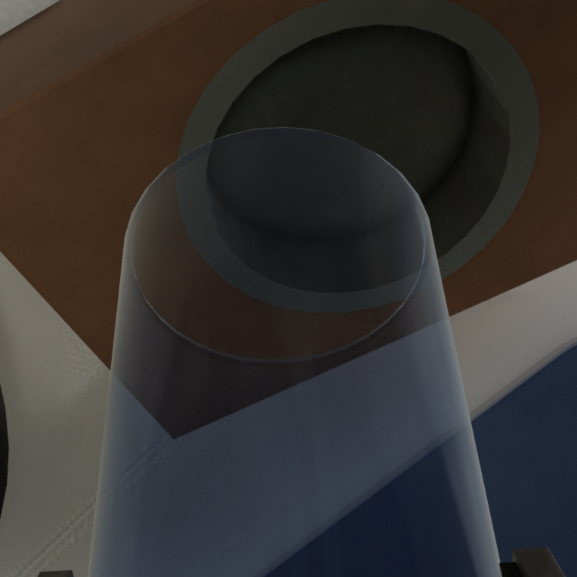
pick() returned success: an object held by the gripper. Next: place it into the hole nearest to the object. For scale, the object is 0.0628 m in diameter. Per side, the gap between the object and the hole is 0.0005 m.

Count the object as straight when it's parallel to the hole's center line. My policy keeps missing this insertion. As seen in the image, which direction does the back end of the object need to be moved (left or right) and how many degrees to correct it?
Right, 8 degrees
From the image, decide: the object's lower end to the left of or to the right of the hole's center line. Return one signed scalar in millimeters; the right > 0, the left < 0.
-21.6
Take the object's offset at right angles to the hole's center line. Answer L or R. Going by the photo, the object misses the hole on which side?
L
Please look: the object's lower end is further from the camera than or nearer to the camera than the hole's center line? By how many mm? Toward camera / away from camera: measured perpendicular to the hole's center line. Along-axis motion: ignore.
further, 5.9 mm
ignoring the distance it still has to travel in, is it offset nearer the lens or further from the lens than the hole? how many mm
further from the lens, 5.9 mm
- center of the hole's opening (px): (358, 174)
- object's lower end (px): (276, 256)
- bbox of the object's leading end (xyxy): [126, 124, 428, 361]
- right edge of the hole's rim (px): (509, 119)
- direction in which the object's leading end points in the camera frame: [0.01, -0.66, 0.75]
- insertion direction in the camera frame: [-0.12, -0.63, 0.77]
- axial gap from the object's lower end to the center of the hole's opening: 9.3 mm
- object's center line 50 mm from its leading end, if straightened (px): (327, 442)
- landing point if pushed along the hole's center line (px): (269, 230)
